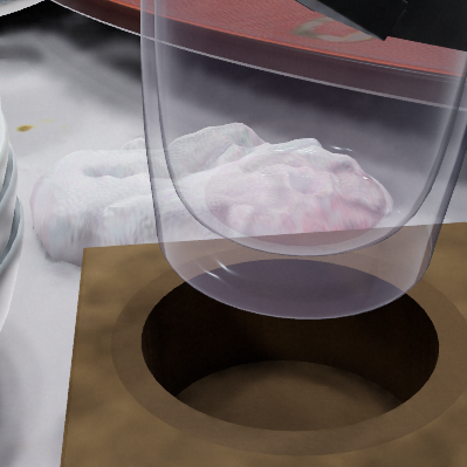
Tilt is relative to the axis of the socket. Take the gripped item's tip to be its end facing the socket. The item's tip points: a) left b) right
a
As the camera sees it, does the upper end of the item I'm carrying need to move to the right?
No
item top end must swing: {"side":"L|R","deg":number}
{"side":"L","deg":5}
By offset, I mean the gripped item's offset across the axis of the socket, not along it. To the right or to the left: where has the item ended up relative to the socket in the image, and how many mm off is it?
To the right, 1.4 mm
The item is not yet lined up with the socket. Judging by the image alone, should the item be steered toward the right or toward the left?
Toward the left
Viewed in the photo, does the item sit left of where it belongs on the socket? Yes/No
No
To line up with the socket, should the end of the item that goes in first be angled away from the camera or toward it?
toward
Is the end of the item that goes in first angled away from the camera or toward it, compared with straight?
away
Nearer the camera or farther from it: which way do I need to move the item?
Nearer the camera.
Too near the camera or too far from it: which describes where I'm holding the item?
Too far from it.
